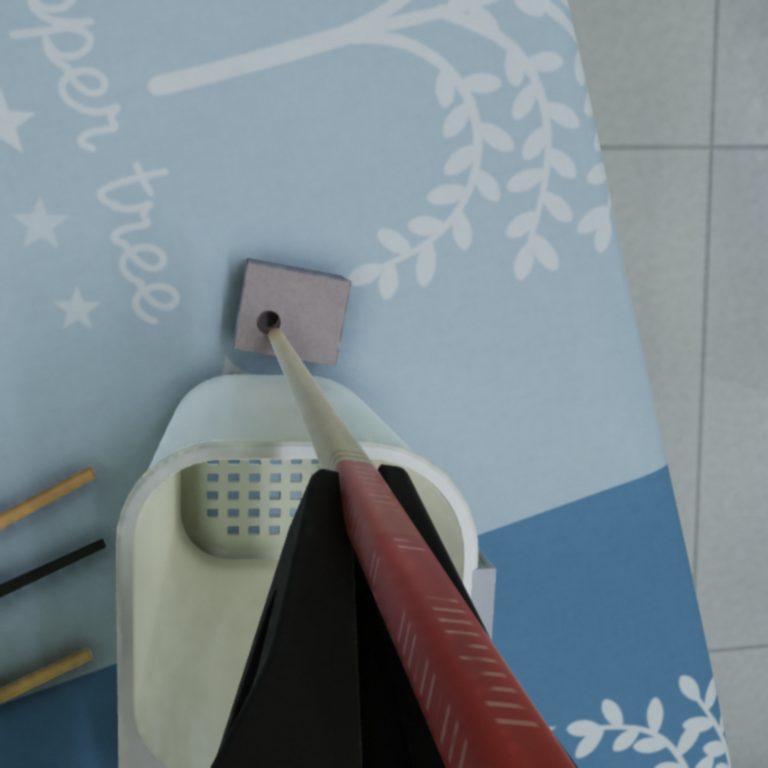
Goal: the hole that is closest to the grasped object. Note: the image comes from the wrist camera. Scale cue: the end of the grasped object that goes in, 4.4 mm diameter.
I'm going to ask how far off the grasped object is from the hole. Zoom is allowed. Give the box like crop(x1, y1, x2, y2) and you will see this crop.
crop(210, 290, 310, 390)
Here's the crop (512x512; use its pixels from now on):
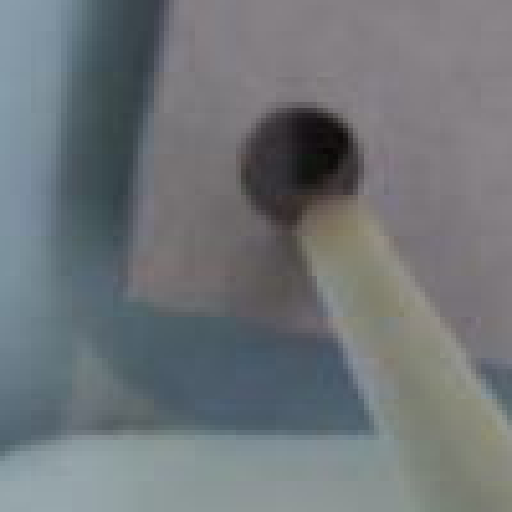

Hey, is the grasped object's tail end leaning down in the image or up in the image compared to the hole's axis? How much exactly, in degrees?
down, 0.1 degrees

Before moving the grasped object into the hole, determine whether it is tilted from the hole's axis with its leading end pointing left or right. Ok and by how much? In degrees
left, 1.6 degrees

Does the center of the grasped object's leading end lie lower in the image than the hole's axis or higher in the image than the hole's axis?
lower

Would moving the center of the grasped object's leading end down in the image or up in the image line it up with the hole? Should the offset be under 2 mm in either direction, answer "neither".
up
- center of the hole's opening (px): (300, 166)
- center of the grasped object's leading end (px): (335, 231)
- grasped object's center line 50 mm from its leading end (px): (407, 364)
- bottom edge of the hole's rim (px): (302, 227)
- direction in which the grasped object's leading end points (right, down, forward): [-0.18, -0.17, 0.97]
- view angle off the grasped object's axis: 8.0 degrees

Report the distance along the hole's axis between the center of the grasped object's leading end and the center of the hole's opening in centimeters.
Unclear when looking along the axis: roughly 0.00 to 0.80 cm. A side view would settle it.
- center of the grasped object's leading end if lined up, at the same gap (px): (301, 171)
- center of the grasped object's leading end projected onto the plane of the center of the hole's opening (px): (334, 225)
